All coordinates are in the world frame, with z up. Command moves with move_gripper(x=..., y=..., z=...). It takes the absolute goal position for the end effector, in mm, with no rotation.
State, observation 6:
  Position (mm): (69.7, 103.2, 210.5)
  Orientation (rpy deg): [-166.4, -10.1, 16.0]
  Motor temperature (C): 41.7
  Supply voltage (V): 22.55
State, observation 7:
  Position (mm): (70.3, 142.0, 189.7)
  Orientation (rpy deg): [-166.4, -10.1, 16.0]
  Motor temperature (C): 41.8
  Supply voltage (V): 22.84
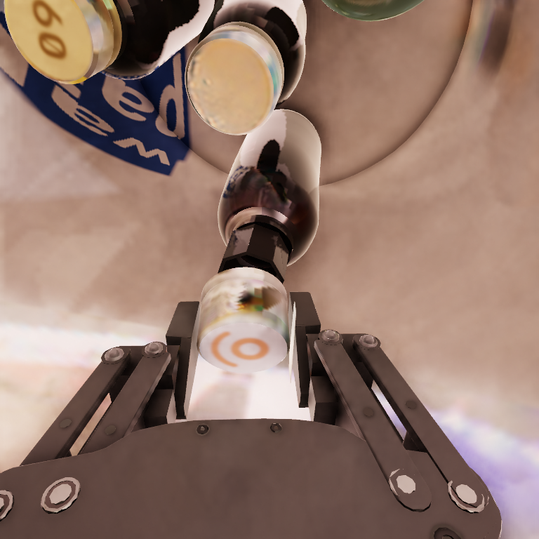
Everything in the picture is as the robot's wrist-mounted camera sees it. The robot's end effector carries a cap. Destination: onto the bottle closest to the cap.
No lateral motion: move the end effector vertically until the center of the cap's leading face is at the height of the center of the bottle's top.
move_gripper(x=70.3, y=142.0, z=178.3)

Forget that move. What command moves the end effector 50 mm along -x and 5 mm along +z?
move_gripper(x=20.3, y=142.0, z=194.7)

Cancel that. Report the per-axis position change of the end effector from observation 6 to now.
(0.6, 38.8, -20.8)
